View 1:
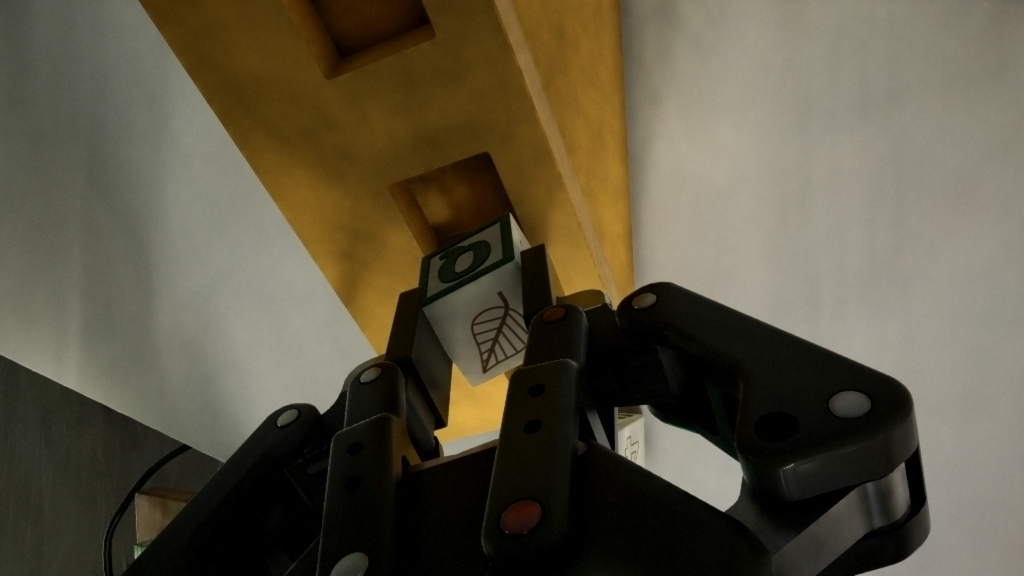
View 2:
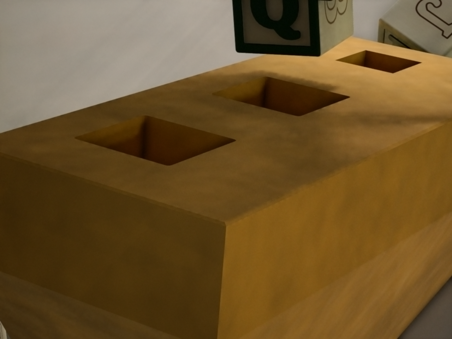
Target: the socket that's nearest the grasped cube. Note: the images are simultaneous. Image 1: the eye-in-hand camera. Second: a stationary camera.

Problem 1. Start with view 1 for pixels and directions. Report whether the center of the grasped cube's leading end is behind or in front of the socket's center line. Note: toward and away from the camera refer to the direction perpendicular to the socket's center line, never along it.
Behind
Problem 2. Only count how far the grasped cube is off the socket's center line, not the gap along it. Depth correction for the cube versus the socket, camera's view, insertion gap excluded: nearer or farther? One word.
nearer
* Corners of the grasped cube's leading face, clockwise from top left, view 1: (419, 257), (508, 209), (557, 287), (472, 329)
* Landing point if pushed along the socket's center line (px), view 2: (291, 84)
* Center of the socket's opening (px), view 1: (458, 214)
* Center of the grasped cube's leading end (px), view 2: (295, 44)
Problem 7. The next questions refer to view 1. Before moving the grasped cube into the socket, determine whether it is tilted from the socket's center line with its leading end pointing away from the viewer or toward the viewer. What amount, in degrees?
7.5° away
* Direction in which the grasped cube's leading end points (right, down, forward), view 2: [0.07, 0.94, 0.32]
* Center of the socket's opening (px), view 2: (281, 95)
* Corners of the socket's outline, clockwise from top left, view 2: (209, 93), (265, 76), (351, 96), (299, 116)
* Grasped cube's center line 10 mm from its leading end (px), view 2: (293, 14)
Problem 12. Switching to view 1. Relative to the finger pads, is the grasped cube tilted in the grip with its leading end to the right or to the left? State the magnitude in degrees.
0.4° left
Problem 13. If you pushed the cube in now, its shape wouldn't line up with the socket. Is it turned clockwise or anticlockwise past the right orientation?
It's turned anticlockwise past it.
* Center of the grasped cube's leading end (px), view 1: (489, 272)
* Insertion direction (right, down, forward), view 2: [-0.08, 0.94, 0.32]
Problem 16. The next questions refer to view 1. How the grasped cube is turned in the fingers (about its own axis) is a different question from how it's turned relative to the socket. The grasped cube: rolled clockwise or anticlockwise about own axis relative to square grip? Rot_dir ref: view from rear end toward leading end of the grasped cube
Anticlockwise
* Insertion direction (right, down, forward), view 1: [0.03, -0.60, 0.80]
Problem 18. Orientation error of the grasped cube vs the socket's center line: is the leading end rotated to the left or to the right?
Left
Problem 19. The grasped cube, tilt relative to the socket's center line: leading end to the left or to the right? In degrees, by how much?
3.6° left
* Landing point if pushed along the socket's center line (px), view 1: (492, 247)
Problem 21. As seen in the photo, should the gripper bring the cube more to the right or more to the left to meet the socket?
It should bring it more to the left.
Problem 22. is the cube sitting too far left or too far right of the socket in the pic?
too far right
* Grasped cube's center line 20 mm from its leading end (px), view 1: (491, 307)
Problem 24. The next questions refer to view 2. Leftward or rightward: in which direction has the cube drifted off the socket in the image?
Rightward
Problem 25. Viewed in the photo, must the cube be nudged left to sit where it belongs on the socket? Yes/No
Yes
